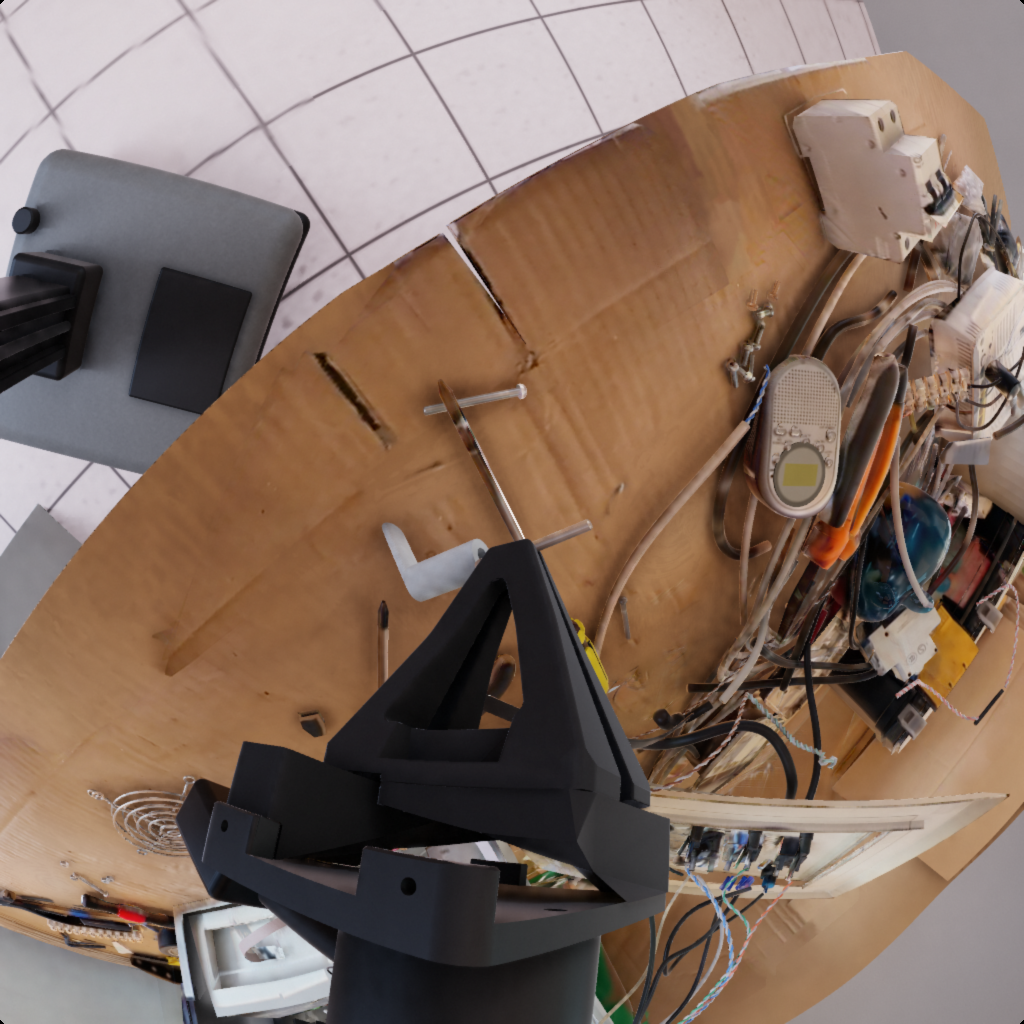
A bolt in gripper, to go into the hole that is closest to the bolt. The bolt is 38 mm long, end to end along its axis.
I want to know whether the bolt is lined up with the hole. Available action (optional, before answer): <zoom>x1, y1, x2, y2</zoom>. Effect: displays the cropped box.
<zoom>430, 490, 580, 640</zoom>
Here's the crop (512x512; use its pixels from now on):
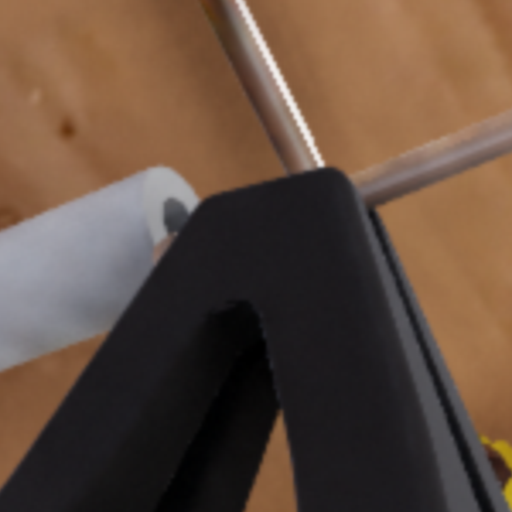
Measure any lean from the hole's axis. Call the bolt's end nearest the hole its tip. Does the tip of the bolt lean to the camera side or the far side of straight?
It leans to the camera side, by 4°.
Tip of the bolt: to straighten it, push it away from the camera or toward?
Away
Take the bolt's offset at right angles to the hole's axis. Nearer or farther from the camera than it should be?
nearer
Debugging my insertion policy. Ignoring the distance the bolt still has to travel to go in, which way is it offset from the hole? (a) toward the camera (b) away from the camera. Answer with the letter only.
a
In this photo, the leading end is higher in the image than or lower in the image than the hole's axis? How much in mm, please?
3.0 mm lower
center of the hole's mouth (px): [181, 229]
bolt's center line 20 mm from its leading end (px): [359, 191]
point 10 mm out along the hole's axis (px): [272, 192]
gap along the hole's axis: 0.3 mm
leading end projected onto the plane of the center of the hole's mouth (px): [159, 273]
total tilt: 4°
